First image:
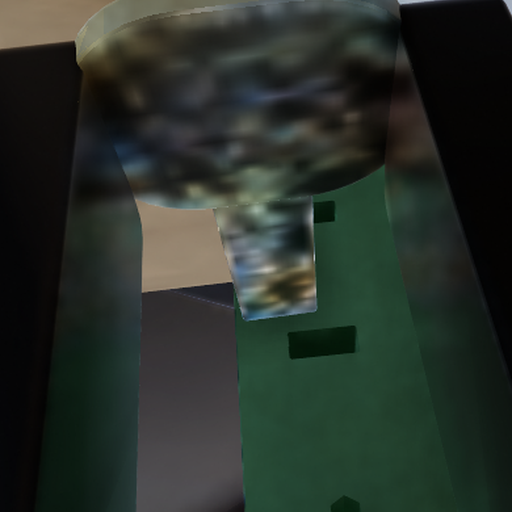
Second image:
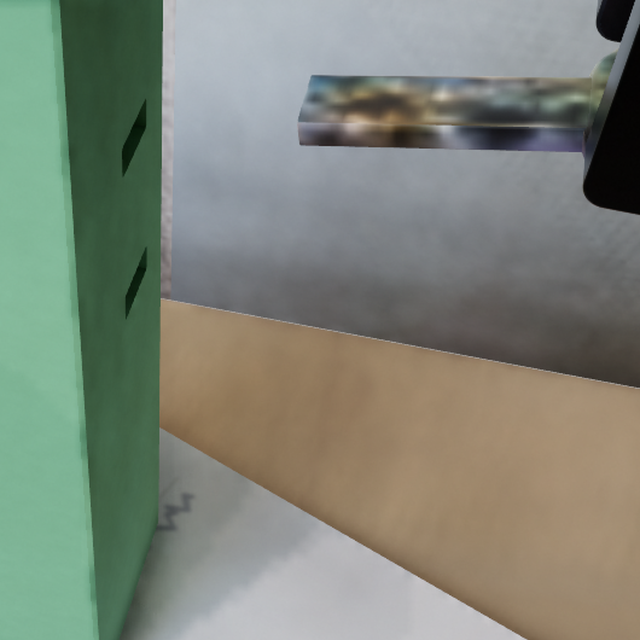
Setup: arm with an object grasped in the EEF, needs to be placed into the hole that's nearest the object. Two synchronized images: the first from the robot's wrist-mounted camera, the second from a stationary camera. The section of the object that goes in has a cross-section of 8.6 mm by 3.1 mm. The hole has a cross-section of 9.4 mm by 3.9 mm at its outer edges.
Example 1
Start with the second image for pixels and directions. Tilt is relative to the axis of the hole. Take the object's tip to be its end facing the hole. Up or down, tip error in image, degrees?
Down 8.5°

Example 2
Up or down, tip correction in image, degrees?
Up 8.5°

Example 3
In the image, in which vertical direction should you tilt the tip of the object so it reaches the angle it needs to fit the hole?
Up

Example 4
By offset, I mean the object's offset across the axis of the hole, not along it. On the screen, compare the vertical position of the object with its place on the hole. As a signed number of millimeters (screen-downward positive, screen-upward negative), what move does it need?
+6.0 mm

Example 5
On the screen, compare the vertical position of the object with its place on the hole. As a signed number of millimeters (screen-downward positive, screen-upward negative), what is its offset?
-6.0 mm

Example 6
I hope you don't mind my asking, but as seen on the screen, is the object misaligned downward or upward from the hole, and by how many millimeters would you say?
Upward, 6.0 mm

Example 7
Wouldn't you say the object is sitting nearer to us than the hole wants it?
No

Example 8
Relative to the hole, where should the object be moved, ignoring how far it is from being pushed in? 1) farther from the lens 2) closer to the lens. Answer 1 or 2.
2

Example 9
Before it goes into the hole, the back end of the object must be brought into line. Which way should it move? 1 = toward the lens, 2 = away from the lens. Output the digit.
2

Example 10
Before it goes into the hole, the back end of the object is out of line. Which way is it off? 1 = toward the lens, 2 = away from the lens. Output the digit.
1
